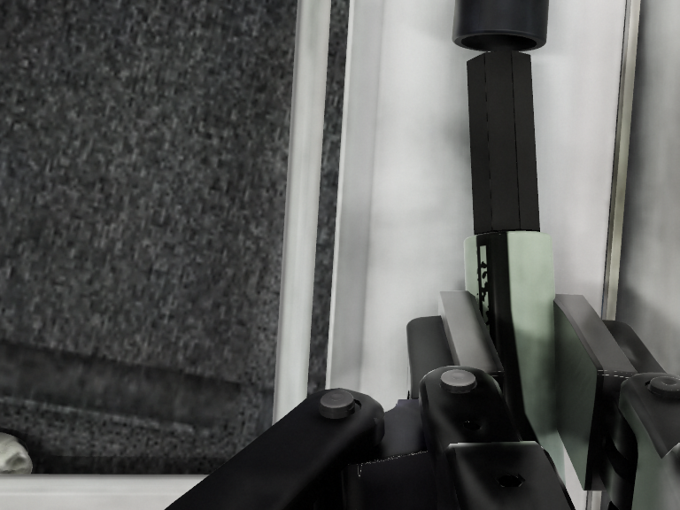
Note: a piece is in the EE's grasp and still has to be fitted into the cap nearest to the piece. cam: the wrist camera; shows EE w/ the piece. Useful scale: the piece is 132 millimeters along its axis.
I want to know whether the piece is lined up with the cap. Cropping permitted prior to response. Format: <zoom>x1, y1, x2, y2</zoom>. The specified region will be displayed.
<zoom>300, 0, 650, 350</zoom>
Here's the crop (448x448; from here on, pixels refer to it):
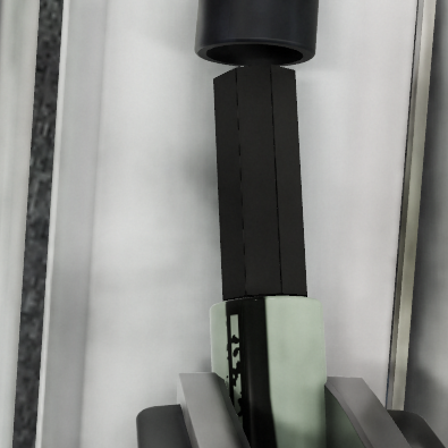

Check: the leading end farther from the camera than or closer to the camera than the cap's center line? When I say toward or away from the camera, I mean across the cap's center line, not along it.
Farther

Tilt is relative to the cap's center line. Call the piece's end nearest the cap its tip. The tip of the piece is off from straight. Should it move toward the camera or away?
toward

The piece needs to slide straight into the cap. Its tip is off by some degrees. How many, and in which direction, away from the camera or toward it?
9 degrees, away from the camera.

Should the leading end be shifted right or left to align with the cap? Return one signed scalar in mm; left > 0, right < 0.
0
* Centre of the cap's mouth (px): (253, 55)
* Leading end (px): (254, 80)
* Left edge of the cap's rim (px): (205, 53)
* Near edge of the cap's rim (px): (254, 43)
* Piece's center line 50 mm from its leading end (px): (269, 389)
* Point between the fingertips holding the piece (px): (265, 431)
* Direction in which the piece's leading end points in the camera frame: [-0.02, -0.99, 0.13]
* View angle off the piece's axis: 70°
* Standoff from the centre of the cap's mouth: 3 mm
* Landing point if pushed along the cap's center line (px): (256, 59)
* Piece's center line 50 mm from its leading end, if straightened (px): (230, 387)
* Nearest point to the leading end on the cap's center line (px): (252, 75)
